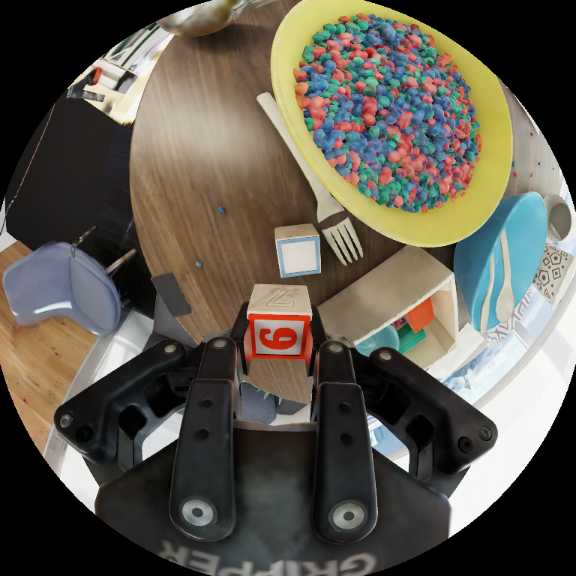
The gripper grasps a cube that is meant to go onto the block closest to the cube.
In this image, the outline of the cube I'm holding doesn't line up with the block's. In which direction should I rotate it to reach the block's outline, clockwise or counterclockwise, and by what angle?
Counterclockwise, 9.2°.
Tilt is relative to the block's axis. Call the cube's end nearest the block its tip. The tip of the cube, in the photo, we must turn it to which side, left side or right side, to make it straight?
left
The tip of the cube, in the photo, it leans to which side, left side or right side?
right
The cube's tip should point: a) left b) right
a
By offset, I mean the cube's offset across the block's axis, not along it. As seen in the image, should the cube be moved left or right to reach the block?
Right
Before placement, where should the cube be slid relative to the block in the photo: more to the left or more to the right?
It should be slid more to the right.
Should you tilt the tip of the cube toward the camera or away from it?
toward
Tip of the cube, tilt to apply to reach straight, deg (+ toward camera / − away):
6.4°
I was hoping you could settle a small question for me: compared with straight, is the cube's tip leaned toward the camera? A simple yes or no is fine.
No
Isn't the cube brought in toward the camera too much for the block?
No
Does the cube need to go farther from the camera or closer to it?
Closer to the camera, by 15.7 mm.
